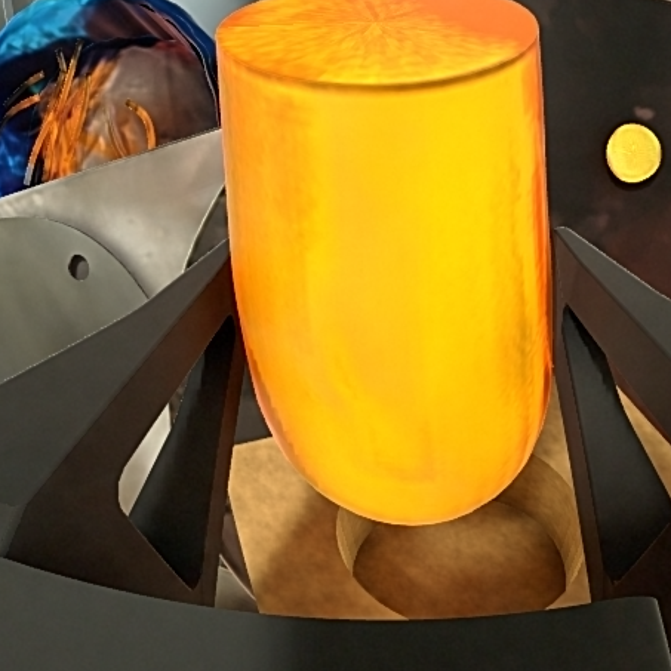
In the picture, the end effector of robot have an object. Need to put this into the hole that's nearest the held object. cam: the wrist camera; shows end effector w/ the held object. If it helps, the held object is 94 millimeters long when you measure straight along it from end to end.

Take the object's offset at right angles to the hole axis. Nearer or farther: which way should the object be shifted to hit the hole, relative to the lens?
Nearer
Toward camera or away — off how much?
7.2 mm away from the camera.
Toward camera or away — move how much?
7.2 mm toward the camera.
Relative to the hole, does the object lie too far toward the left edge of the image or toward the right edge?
It lies too far toward the left edge.
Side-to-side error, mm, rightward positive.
-11.8 mm
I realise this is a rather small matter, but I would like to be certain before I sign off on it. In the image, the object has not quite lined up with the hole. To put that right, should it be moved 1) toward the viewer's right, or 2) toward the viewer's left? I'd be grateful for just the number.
1
